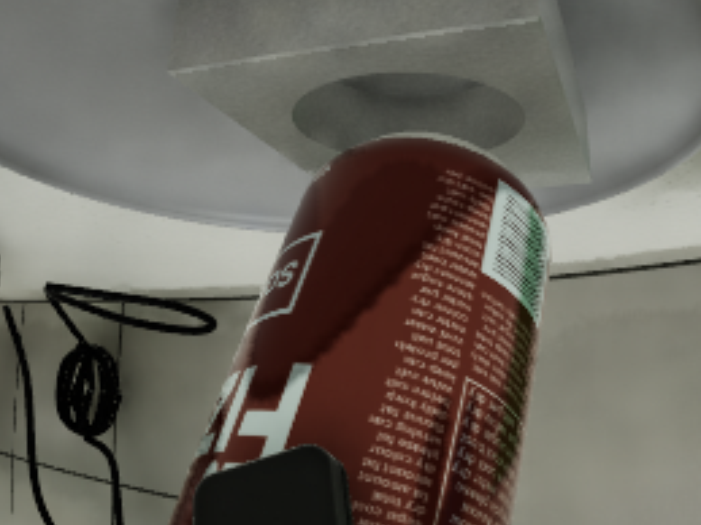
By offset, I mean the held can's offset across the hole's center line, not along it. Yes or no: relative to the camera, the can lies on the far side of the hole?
No
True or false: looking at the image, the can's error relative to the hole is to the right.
True
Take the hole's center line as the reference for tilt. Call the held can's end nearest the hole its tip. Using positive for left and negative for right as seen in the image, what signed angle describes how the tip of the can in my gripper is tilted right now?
-12°
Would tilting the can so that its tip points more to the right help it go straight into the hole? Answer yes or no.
no
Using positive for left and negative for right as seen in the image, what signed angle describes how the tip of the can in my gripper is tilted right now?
-12°
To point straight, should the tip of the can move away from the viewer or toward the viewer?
toward
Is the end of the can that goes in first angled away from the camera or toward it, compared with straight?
away
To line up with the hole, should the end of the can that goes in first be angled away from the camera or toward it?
toward
